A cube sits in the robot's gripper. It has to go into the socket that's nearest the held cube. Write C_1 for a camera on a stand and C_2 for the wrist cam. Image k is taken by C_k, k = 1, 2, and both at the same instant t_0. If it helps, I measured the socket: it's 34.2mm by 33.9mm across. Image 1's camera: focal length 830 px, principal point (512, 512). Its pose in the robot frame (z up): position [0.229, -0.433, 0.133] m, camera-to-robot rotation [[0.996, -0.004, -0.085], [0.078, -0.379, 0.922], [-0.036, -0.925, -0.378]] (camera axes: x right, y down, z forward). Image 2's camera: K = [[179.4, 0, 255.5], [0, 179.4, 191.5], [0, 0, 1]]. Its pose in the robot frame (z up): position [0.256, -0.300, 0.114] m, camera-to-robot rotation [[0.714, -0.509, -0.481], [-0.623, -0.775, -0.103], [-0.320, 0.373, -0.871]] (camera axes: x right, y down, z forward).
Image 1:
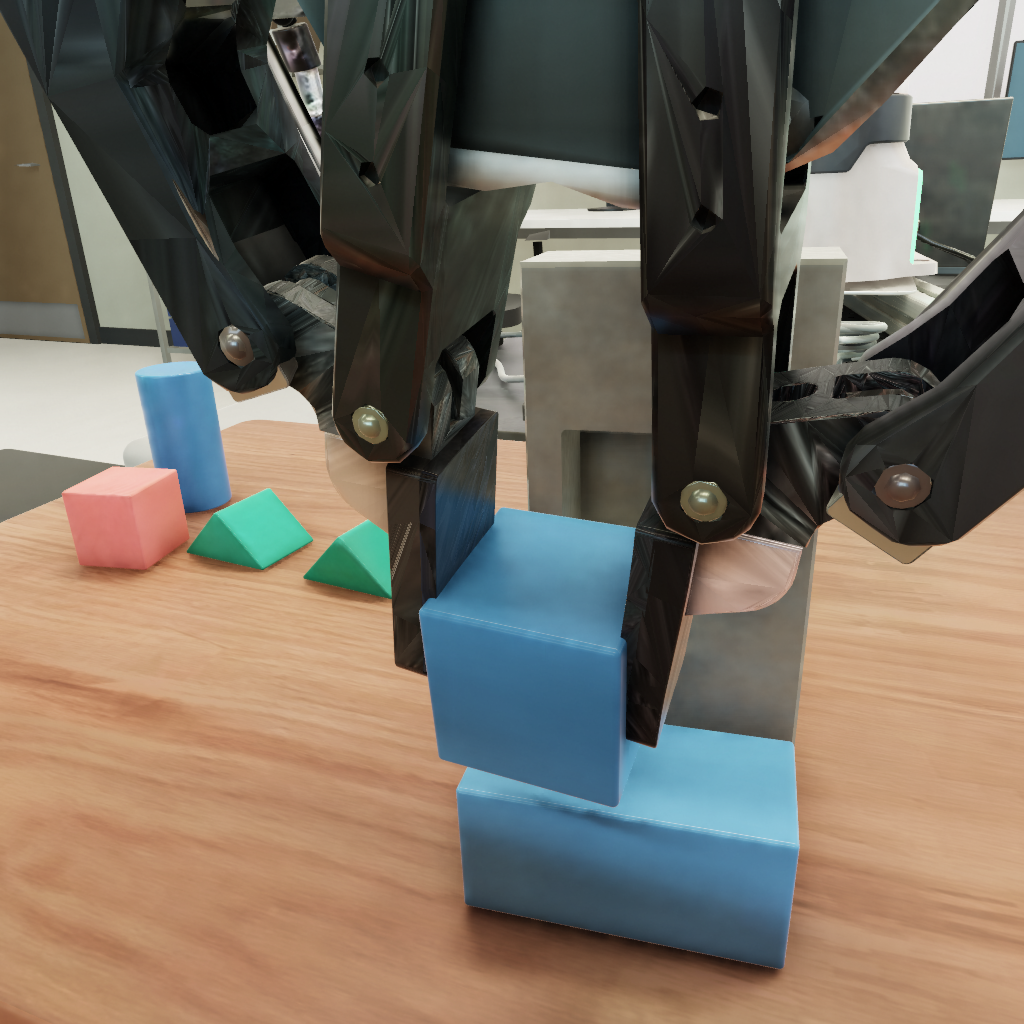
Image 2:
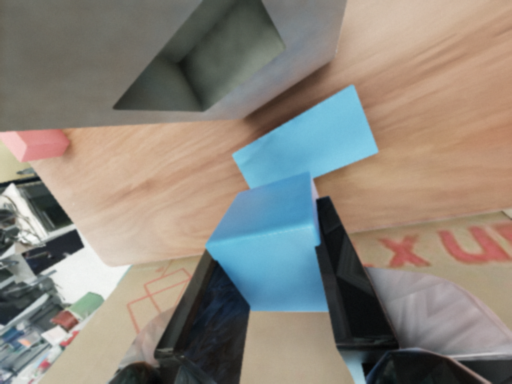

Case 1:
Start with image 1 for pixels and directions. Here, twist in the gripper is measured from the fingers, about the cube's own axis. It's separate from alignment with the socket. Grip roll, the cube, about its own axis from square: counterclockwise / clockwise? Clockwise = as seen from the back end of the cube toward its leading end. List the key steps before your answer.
Across its leading end, its midline runs from (505, 576) to (670, 607)
Square in the fingers, that would run from (505, 569) to (669, 615)
So it's rolled about 6° counterclockwise
Answer: counterclockwise

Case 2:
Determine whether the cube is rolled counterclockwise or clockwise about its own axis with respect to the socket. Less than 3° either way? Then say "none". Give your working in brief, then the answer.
Across its leading end, its midline runs from (505, 576) to (670, 607)
Matched to the socket, that would run from (505, 578) to (670, 605)
So it's rolled about 2° clockwise
Answer: none

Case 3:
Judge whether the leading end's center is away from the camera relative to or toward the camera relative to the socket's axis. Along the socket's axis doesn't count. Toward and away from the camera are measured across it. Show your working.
Image 1: leading end at (584, 591), socket at (643, 513)
Image 2: leading end at (262, 203), socket at (212, 74)
Let g be the gap along the axis, d the offset away from image 1's camera, and s the offset to the right in image 1
s ≈ -4.4 mm
In image 1 it looks 15.8 mm out along the axis: 0.4 g + 0.92 d + 0.03 s = 15.8
In image 2 it looks 33.7 mm out along the axis: 0.92 g + 0.39 d - 0.02 s = 33.7
Solving: g = 35.8 mm, d = 1.8 mm
Answer: away

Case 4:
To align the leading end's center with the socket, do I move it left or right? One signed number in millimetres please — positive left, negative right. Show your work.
Leading end at (584, 591), socket at (643, 513)
Gap along the axis ≈ 35.8 mm
Pushed straight in, it lands at (620, 512)
Its miss has a component of 21.5 px left
Scale that way ≈ 4.92 px/mm
Offset = 21.5 / 4.92 = 4.4 mm
Answer: -4.4

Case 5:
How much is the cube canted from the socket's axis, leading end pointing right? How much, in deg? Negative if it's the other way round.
3

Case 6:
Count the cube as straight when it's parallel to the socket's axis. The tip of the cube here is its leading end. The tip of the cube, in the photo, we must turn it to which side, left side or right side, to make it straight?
left

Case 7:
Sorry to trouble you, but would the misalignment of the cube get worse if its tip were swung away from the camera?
No
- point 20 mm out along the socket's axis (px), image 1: (627, 554)
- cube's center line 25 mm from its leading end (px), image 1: (531, 689)
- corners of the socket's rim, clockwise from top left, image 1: (560, 429), (734, 437), (723, 595), (563, 580)
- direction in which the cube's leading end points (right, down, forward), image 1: [0.38, -0.49, 0.79]
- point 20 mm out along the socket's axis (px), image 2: (250, 148)
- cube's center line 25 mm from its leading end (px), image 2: (290, 261)
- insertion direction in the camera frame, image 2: [-0.46, -0.86, -0.20]
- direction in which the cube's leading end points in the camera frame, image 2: [-0.41, -0.83, -0.37]
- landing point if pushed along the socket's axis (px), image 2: (200, 85)

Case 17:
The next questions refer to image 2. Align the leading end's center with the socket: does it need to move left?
no

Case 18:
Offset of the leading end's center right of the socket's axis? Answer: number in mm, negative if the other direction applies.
-4.2
